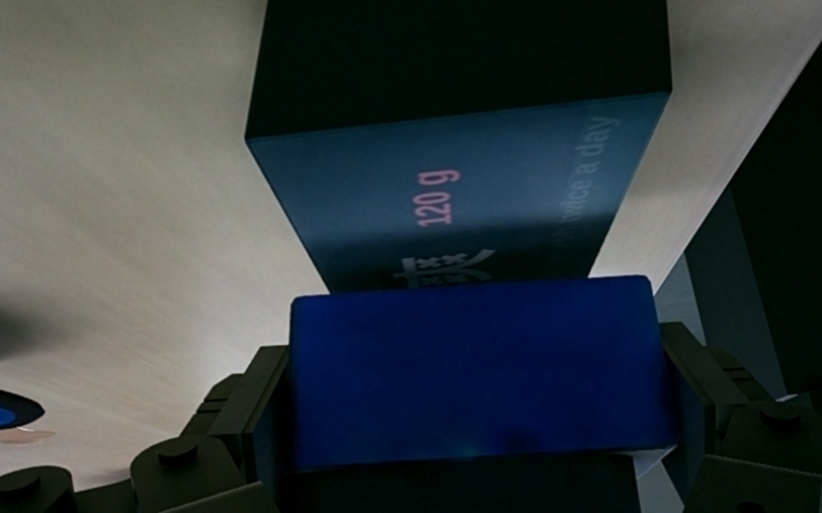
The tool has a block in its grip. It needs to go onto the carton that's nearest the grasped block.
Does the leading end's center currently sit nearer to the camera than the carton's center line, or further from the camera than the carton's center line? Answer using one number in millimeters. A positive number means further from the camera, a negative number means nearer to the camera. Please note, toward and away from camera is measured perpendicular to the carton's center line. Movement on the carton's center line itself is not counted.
0.3
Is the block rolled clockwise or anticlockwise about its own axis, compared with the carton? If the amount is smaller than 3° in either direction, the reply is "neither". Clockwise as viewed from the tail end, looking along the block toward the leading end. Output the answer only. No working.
neither
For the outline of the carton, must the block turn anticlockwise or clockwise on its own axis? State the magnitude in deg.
clockwise, 0.6°
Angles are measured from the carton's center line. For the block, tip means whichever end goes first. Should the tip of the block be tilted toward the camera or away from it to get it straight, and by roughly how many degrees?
Toward the camera, 4.3°
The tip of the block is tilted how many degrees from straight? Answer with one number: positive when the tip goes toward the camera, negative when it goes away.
-4.3°
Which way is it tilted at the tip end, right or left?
right
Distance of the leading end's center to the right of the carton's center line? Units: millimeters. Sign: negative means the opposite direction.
0.2
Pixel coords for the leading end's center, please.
(468, 337)
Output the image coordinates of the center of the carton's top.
(463, 302)
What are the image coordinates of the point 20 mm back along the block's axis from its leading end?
(475, 435)
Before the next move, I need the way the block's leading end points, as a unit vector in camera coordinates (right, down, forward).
[-0.05, -0.88, 0.47]
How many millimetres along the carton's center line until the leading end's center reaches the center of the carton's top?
7.6 mm
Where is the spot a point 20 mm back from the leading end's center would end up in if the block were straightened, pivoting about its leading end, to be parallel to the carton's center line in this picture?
(480, 435)
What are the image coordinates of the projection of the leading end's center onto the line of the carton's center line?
(468, 337)
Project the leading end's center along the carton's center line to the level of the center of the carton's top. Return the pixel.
(464, 302)
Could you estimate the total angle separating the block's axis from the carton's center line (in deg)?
5.3°
